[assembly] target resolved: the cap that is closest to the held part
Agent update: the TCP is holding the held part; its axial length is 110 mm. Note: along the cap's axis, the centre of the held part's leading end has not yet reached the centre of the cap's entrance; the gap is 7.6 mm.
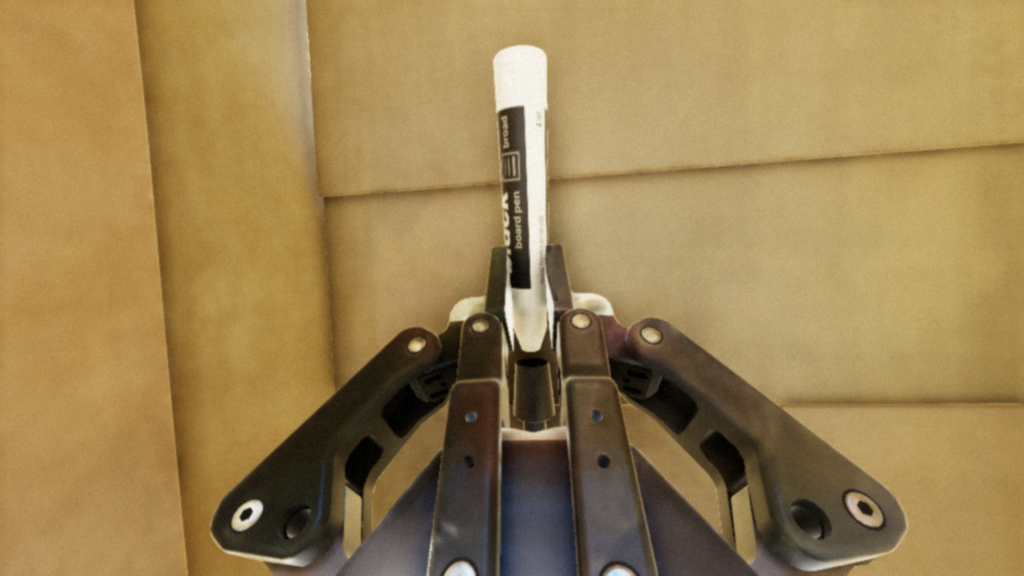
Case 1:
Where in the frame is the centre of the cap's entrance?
(532, 363)
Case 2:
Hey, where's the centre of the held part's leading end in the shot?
(530, 347)
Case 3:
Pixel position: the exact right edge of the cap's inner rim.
(548, 362)
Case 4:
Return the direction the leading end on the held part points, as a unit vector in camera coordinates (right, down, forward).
[0.05, 0.97, 0.25]
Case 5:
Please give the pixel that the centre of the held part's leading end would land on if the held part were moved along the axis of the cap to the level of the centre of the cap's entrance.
(531, 365)
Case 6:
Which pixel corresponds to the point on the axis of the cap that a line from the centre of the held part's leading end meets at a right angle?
(531, 346)
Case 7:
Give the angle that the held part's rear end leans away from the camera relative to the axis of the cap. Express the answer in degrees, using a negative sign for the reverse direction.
-12
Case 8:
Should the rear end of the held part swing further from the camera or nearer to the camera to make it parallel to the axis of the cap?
further
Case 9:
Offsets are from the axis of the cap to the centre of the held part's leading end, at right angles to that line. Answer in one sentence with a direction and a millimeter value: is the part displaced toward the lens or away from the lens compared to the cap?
It is displaced 3.6 mm toward the lens.
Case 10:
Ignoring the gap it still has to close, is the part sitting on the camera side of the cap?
Yes
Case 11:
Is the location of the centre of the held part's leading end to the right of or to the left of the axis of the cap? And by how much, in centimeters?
left, 0.02 cm
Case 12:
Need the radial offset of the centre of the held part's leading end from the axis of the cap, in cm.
0.36 cm
